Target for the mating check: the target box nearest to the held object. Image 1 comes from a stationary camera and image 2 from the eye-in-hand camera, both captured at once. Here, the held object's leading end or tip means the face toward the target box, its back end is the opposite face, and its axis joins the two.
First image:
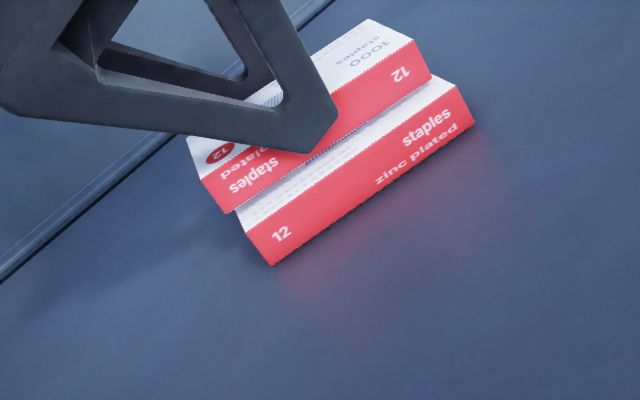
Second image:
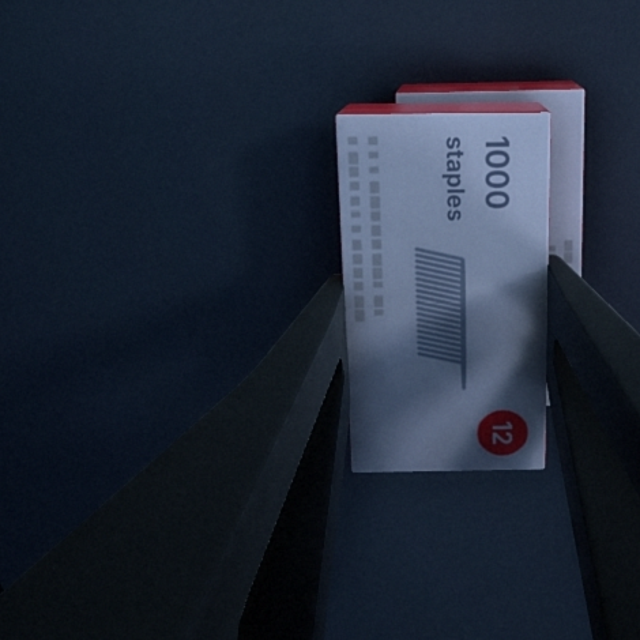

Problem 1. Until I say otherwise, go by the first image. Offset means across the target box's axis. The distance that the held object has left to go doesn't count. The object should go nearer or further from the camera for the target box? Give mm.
Nearer, 8.9 mm.
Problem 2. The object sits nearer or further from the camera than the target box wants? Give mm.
Further, 8.9 mm.
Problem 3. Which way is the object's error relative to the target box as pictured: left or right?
Left
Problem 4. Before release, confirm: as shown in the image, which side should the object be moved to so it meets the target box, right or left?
Right
